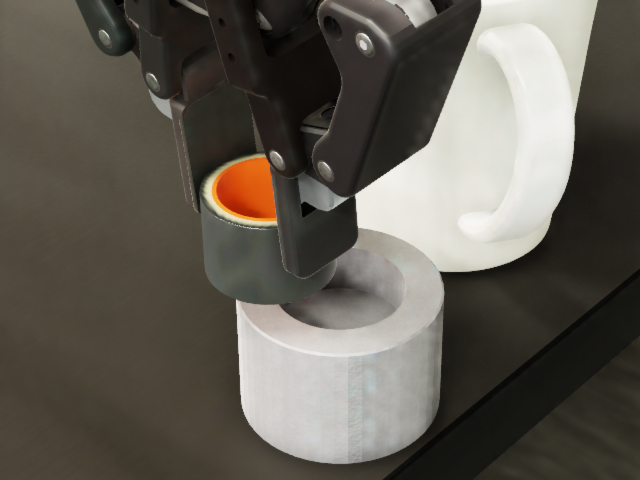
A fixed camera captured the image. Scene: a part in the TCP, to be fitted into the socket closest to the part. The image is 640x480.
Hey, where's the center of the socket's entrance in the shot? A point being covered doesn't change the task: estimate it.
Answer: [339, 287]
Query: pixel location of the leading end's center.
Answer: [270, 264]
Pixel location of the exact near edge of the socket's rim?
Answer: [341, 329]
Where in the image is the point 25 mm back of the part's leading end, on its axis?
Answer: [267, 188]
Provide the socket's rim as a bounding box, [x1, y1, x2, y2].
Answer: [273, 247, 406, 329]
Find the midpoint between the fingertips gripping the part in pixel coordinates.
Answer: [275, 228]
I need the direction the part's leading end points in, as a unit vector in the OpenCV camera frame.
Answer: [0.02, 0.80, 0.60]
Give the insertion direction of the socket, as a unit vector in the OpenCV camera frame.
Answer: [0.01, 0.80, 0.60]
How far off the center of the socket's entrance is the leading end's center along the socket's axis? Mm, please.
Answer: 12.3 mm
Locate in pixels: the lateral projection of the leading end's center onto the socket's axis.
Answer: [339, 251]
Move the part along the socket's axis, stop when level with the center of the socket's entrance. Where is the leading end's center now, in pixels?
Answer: [272, 299]
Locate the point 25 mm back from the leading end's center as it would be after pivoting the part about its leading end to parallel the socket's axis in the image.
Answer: [268, 188]
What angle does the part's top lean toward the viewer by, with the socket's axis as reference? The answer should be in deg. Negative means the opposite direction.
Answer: 0
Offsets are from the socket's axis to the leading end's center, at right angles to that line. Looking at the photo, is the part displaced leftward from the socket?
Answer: Yes
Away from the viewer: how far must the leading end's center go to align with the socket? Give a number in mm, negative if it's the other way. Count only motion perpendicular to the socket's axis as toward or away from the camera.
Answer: 4.9
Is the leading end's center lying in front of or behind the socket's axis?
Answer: in front
